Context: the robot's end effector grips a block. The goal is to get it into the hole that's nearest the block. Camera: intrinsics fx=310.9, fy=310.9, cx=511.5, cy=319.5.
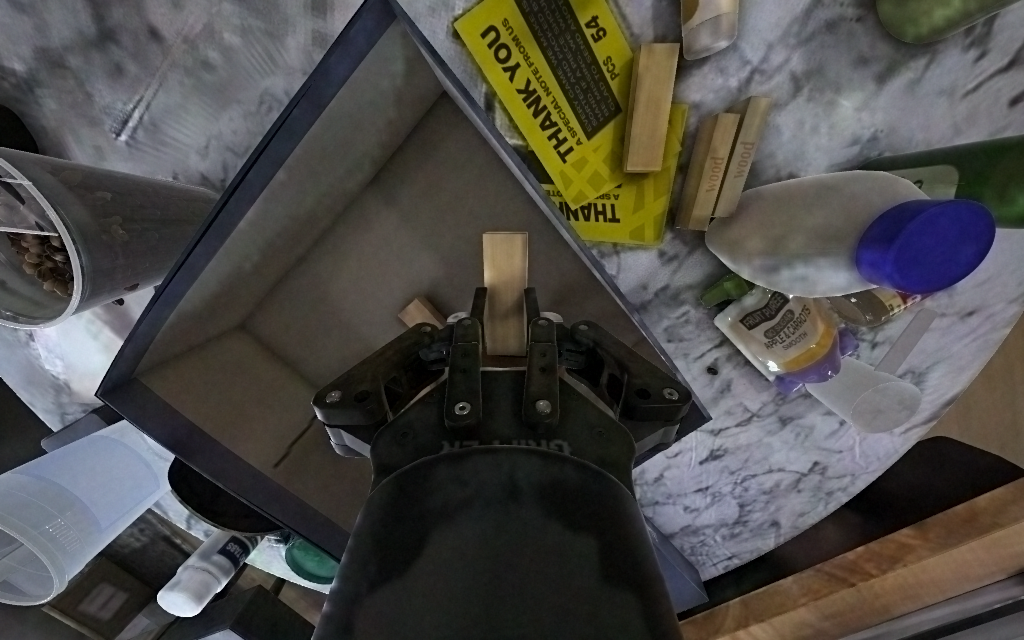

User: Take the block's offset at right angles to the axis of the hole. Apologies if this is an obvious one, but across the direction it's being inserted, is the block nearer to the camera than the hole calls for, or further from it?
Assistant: nearer

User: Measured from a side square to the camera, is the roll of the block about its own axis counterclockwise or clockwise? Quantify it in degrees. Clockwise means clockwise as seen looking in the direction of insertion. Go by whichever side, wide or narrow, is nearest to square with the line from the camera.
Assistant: Clockwise, 6 degrees

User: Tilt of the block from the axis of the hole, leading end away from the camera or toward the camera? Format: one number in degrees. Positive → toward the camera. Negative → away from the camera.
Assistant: 1

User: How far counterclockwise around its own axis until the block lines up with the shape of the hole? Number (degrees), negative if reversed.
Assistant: -3

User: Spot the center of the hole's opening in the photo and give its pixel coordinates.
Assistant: (516, 352)

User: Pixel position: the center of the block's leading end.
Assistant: (507, 350)

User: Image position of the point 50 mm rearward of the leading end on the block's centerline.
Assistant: (506, 277)

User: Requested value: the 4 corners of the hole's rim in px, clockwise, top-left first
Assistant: (498, 346), (536, 348), (534, 358), (494, 356)

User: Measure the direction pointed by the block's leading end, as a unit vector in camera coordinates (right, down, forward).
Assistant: [0.01, 0.94, 0.33]

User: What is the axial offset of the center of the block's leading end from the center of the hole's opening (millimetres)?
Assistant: 3 mm

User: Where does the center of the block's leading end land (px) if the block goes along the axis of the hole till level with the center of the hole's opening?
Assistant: (507, 355)
